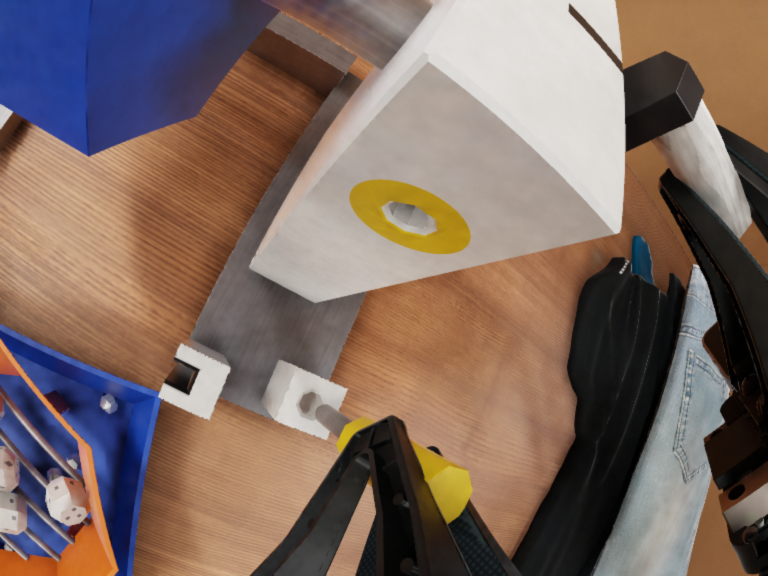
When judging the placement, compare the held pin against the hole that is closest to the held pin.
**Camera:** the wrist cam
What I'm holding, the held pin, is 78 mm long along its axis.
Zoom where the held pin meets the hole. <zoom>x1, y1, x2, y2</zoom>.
<zoom>270, 360, 370, 460</zoom>
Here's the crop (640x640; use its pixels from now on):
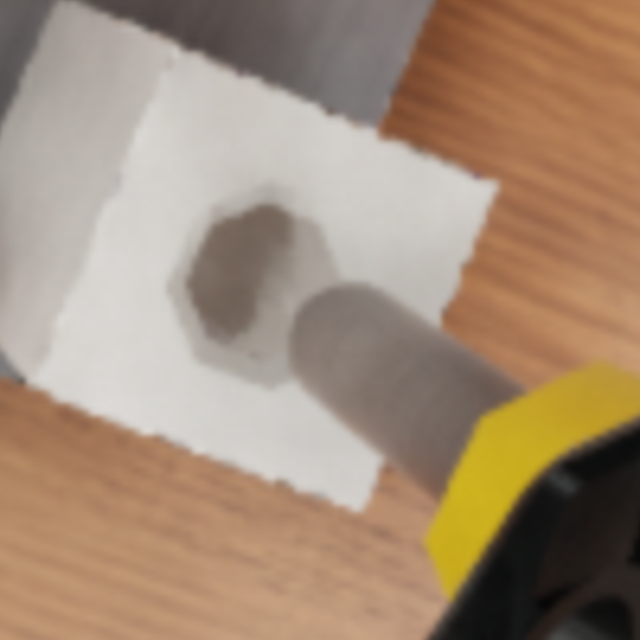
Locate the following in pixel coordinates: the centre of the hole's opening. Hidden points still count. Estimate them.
(270, 286)
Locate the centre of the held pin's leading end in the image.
(321, 323)
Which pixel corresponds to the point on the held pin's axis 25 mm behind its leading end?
(489, 451)
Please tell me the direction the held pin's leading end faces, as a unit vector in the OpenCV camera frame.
[-0.50, 0.01, 0.87]
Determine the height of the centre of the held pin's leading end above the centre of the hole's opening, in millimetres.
6.1 mm
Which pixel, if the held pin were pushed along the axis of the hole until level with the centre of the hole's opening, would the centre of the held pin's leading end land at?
(293, 304)
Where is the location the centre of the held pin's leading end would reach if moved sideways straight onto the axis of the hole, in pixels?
(297, 304)
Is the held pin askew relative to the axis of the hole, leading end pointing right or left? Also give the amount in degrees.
left, 4°
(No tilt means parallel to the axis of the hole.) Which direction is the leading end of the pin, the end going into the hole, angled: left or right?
left
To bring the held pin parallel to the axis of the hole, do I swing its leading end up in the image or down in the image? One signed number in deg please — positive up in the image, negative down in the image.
-5
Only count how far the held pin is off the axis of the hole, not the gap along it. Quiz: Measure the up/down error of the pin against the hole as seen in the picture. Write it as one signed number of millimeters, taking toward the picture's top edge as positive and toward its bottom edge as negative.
-1.3 mm
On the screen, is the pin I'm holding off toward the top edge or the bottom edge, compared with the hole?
bottom
